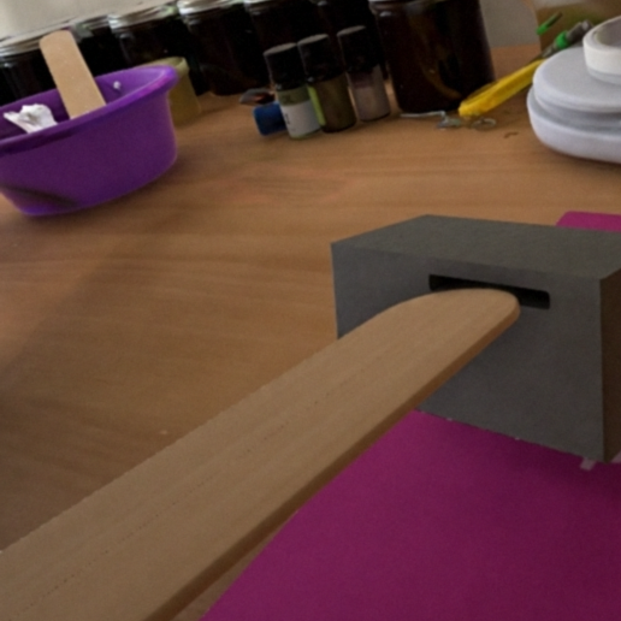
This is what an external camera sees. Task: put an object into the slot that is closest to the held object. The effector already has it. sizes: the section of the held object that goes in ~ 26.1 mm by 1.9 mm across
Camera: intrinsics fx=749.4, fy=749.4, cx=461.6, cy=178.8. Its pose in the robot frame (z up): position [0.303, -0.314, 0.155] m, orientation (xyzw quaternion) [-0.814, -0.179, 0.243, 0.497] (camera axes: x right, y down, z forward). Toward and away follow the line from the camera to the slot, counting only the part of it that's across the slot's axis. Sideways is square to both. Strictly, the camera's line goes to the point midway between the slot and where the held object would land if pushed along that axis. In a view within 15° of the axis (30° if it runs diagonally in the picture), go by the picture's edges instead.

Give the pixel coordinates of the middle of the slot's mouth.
[485, 291]

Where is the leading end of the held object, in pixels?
[478, 292]

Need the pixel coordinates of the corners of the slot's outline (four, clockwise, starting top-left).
[428, 273], [549, 291], [550, 310], [429, 290]

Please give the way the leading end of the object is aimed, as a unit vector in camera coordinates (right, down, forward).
[0.50, -0.21, 0.84]

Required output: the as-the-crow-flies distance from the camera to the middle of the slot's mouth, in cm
14.6 cm

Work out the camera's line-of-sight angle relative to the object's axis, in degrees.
36.0

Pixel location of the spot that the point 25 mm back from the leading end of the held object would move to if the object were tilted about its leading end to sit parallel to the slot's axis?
[387, 336]

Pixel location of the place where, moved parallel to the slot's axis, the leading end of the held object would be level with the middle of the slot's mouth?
[504, 280]

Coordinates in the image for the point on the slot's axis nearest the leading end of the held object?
[460, 303]

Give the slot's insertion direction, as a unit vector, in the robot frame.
[0.00, 0.95, -0.31]

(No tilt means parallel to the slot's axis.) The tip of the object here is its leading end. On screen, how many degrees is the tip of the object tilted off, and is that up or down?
5.7°, up

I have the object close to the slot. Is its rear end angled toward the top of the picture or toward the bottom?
Bottom

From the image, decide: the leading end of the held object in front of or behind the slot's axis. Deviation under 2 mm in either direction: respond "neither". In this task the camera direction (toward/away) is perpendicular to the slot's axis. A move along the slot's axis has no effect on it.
in front

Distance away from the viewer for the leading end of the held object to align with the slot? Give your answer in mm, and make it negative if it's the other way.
5.0

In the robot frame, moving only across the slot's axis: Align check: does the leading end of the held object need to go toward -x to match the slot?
yes

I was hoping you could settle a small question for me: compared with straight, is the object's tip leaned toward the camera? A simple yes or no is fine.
No

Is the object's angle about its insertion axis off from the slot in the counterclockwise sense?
Yes.

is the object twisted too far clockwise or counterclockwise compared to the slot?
counterclockwise
